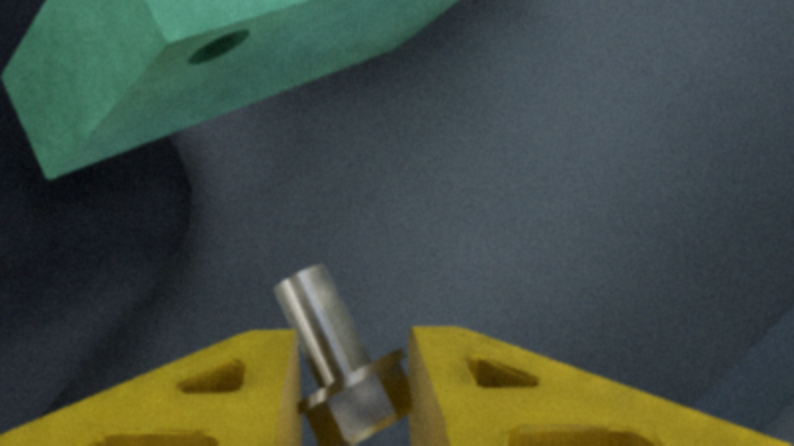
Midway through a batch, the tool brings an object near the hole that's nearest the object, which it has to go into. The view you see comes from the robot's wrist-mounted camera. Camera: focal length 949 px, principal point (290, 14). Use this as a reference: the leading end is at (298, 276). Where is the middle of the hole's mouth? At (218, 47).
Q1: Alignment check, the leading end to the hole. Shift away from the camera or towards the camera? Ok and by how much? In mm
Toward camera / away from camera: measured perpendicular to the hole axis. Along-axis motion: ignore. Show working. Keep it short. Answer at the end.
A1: Leading end at (298, 276), hole at (218, 47)
Gap along the axis ≈ 26.8 mm
Pushed straight in, it lands at (187, 56)
Its miss has a component of 6.6 px towards the camera
Scale that way ≈ 2.11 px/mm
Offset = 6.6 / 2.11 = 3.1 mm
=> 3.1 mm away
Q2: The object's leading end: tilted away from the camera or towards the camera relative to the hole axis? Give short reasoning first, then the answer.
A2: Leading end at (298, 276)
10 mm back along its center line: (342, 367)
If it were straight, that would be at (343, 366)
The difference has a component of 1.5 px towards the camera
At about 1.1 px/mm, that's 1.5 / 1.1 = 1.4 mm
Its back end leans asin(1.4 / 10) = 8° that way, so its leading end points away from the camera
=> Away
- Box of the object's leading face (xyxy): [273, 263, 323, 290]
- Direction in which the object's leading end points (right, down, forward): [-0.44, -0.82, 0.36]
